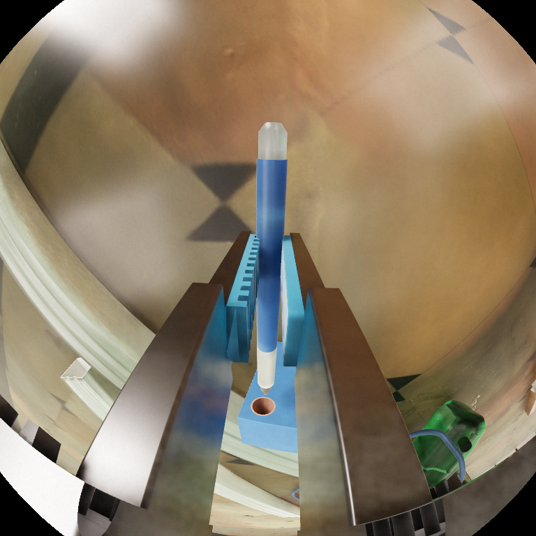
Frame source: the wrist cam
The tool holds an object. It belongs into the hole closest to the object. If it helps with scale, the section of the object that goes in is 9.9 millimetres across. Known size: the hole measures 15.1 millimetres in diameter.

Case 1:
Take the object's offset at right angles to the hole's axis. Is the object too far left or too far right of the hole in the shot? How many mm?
Right, 1.9 mm

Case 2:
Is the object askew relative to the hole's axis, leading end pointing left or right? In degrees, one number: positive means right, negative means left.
-1.2

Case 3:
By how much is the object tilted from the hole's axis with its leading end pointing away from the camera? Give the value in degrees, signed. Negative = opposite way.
9.3
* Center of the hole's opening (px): (263,406)
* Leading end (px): (265,394)
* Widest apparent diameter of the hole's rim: 22 px
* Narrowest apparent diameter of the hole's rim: 17 px
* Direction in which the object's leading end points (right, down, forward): [-0.02, 0.87, 0.50]
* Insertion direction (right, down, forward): [0.01, 0.93, 0.36]
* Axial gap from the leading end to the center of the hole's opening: 13.8 mm
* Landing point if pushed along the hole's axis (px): (265,405)
